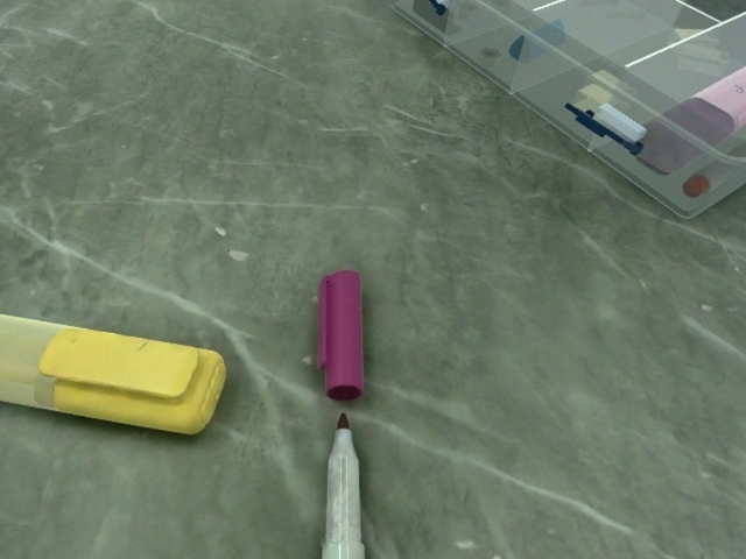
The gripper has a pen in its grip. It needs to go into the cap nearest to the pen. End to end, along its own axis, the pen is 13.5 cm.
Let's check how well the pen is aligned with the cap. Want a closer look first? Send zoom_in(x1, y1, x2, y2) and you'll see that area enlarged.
zoom_in(250, 360, 400, 510)
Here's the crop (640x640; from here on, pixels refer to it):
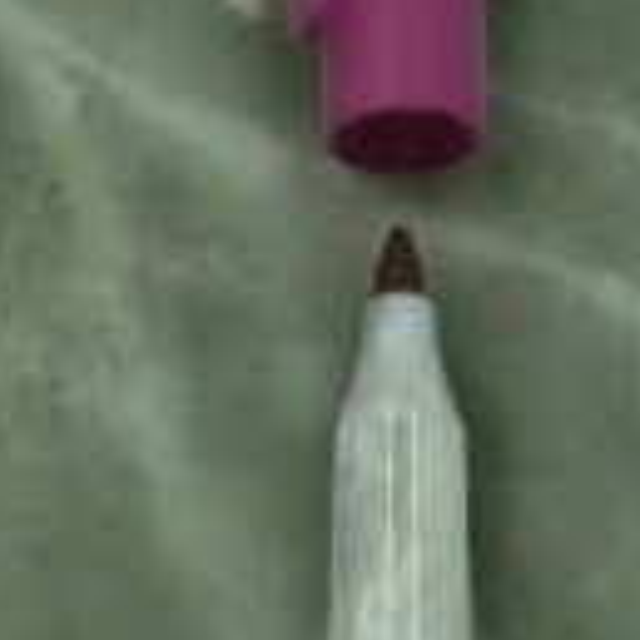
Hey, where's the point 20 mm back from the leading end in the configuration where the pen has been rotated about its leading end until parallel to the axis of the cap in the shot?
(404, 537)
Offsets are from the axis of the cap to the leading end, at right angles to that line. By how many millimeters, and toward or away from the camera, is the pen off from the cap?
1.5 mm away from the camera.
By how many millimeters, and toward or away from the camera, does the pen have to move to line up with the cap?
1.5 mm toward the camera.
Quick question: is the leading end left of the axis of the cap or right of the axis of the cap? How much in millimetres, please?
left, 0.4 mm
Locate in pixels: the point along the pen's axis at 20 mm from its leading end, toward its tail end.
(399, 530)
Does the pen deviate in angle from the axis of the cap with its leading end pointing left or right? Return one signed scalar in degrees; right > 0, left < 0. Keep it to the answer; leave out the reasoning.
+1
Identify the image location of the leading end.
(399, 228)
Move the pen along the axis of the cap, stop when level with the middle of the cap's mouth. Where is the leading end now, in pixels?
(398, 152)
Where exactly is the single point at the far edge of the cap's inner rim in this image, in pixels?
(405, 173)
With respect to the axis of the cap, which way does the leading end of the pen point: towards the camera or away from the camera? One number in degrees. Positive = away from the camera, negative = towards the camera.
+3
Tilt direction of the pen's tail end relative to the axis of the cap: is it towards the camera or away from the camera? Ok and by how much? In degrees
towards, 3°
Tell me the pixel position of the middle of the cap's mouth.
(405, 142)
